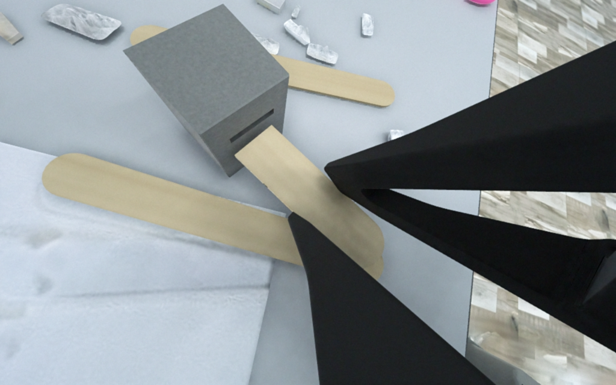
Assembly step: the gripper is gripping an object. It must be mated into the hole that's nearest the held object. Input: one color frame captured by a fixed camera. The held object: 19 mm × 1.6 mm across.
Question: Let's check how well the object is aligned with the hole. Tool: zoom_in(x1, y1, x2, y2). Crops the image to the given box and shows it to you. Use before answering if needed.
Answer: zoom_in(230, 90, 440, 300)
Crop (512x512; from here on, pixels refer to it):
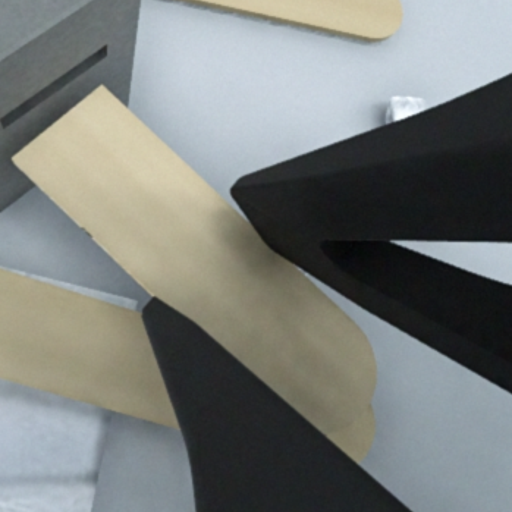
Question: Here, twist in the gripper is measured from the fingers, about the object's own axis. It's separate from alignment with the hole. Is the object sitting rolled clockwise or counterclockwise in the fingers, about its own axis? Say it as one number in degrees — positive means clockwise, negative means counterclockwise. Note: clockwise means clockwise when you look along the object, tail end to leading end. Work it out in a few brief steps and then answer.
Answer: Across its leading end, its midline runs from (12, 160) to (102, 87)
Square in the fingers, that would run from (14, 163) to (101, 83)
So it's rolled about 7° clockwise
So: +7
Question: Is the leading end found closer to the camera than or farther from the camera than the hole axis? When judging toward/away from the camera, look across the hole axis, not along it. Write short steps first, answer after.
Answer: Leading end at (58, 122), hole at (56, 85)
Gap along the axis ≈ 3.6 mm
Pushed straight in, it lands at (43, 106)
Its miss has a component of 6.1 px farther from the camera
Scale that way ≈ 2.92 px/mm
Offset = 6.1 / 2.92 = 2.1 mm
So: Farther
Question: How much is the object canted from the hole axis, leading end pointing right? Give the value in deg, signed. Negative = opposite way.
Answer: -4
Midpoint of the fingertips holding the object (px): (213, 269)
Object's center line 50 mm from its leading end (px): (290, 342)
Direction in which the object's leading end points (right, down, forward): [-0.72, -0.69, 0.05]
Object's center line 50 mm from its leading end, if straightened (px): (273, 356)
